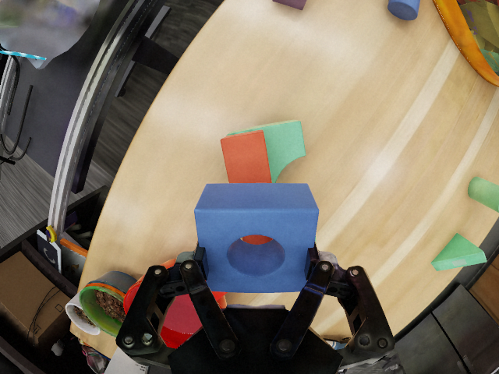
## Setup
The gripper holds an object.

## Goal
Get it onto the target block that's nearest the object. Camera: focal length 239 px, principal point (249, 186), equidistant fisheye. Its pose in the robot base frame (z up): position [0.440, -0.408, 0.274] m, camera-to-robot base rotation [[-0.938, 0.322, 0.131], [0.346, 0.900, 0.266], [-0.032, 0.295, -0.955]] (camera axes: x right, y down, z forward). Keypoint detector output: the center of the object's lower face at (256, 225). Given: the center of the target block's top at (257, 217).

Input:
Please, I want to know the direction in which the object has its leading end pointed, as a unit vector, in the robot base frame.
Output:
[-0.05, -0.14, -0.99]

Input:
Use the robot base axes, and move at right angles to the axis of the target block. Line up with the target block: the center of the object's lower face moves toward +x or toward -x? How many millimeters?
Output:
1 mm +x

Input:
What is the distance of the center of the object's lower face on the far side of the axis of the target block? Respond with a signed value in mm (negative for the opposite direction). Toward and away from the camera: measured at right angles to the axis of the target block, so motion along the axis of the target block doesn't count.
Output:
-5

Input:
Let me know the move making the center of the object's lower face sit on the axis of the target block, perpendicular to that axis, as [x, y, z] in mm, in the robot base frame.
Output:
[1.3, 5.2, 0.0]

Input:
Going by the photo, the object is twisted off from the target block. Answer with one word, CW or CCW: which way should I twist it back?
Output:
CCW

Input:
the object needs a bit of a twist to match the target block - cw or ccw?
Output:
ccw

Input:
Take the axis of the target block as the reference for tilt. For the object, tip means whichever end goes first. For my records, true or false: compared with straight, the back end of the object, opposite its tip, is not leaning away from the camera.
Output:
False

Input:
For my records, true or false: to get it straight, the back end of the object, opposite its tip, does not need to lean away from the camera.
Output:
True

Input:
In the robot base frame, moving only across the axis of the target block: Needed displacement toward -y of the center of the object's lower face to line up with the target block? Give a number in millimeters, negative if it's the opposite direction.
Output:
-5
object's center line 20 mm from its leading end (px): (256, 241)
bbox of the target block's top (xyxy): [218, 131, 288, 282]
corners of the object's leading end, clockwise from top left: (205, 182), (308, 182), (299, 259), (214, 259)
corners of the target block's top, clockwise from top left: (218, 140), (263, 131), (288, 277), (252, 282)
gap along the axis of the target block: 28 mm
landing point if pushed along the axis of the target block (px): (257, 212)
